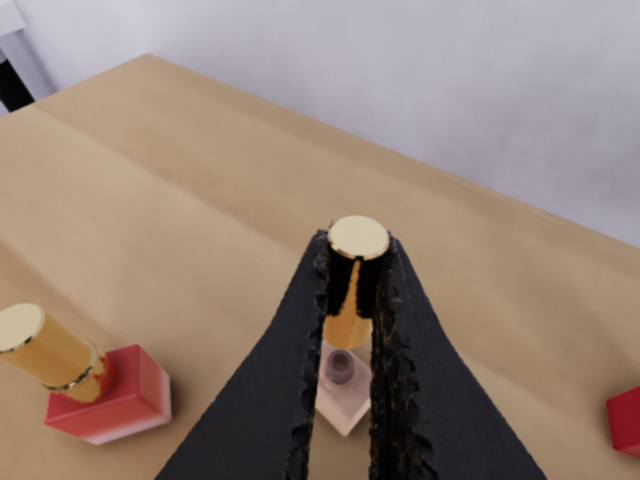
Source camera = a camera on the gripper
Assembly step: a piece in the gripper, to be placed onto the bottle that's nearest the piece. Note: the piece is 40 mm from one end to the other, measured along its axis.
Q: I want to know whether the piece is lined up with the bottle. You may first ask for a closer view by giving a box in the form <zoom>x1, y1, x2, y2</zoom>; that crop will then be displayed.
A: <zoom>280, 240, 460, 420</zoom>
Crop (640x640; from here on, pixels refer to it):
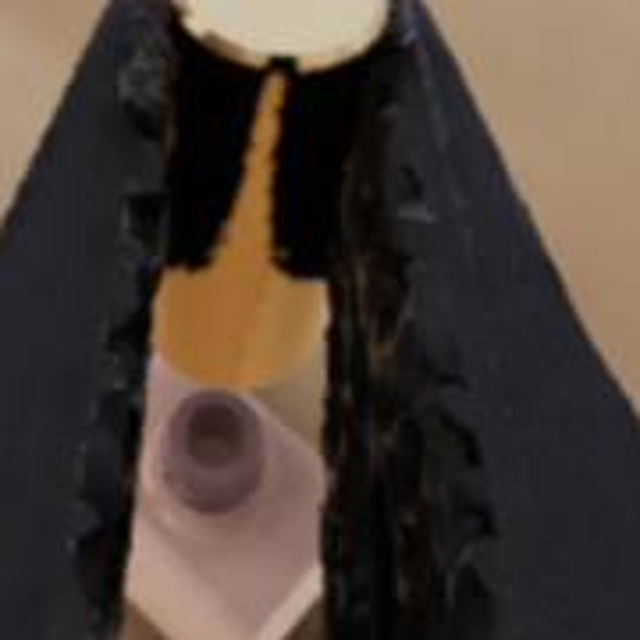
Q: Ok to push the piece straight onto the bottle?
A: Not yet. Swing the piece's back end 5 deg closer to the camera, pivoting on its lower end. Then guide it straight on.
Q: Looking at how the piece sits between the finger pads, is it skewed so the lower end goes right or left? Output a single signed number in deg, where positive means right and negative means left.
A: 0
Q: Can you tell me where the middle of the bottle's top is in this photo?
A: [215, 435]
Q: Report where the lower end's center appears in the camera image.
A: [232, 303]
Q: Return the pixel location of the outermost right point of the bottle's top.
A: [264, 444]
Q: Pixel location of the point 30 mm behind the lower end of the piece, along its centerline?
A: [265, 77]
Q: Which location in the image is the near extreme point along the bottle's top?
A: [208, 485]
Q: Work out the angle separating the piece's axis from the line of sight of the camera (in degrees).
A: 31 deg
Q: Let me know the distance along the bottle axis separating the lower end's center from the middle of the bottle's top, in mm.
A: 29.1 mm
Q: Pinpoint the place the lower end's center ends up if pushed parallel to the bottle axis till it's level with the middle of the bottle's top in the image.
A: [214, 427]
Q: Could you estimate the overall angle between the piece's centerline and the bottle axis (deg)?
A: 5 deg
